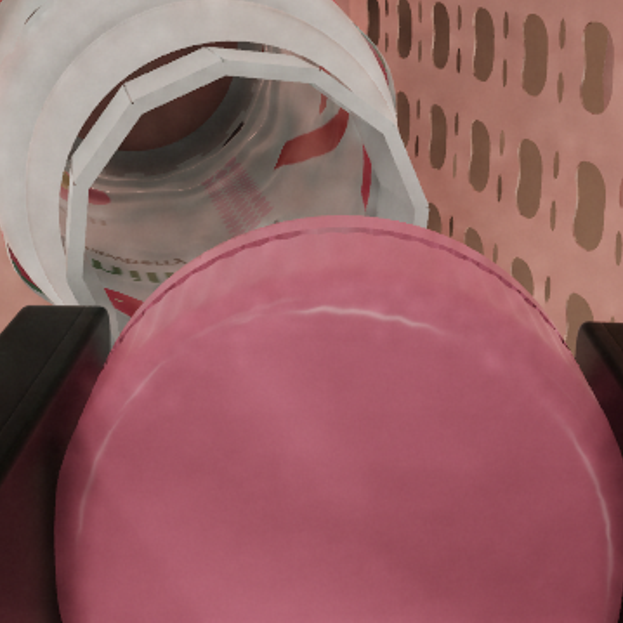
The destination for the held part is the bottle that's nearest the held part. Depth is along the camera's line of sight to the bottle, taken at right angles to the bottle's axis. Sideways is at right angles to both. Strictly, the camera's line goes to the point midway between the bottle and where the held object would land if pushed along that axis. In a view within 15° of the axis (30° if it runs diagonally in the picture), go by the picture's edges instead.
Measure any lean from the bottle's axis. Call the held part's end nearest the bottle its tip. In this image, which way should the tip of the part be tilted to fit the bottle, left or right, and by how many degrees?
Left, 11 degrees
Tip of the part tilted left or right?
Right
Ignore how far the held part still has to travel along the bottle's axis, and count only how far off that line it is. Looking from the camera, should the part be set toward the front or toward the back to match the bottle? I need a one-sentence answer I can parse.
It should be set toward the front.
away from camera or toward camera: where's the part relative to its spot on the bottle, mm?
away from camera, 12.8 mm
